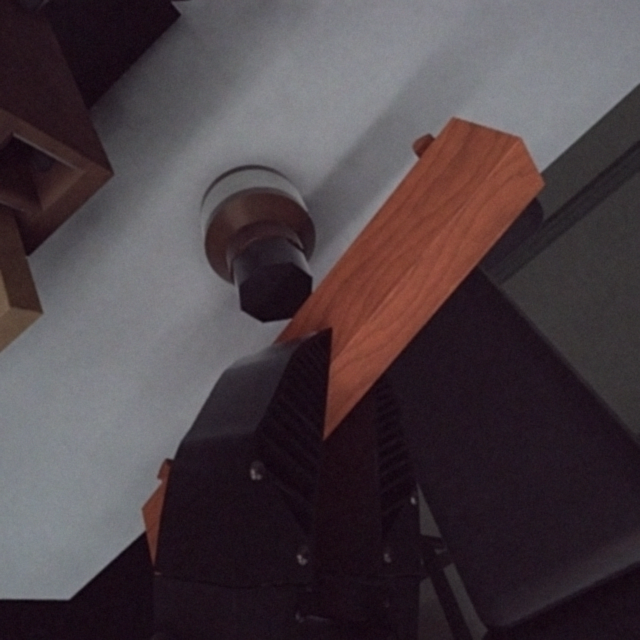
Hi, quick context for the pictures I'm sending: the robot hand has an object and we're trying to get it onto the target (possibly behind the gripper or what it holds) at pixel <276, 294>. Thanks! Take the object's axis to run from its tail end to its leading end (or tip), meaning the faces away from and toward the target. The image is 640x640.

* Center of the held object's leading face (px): (282, 315)
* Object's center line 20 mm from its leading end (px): (307, 348)
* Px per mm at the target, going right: 2.5
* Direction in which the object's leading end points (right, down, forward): [-0.46, -0.53, 0.71]
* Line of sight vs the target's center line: 40 degrees
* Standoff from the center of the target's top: 24.0 mm
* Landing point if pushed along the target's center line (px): (270, 275)

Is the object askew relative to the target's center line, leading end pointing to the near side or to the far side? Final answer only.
Far side

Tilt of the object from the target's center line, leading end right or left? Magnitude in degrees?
Left, 13 degrees

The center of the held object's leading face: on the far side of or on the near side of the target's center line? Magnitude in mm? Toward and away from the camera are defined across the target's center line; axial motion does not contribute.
Near side, 9.9 mm

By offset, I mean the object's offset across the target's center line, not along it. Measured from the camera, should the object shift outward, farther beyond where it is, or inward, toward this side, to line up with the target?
Outward
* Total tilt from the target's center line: 14 degrees
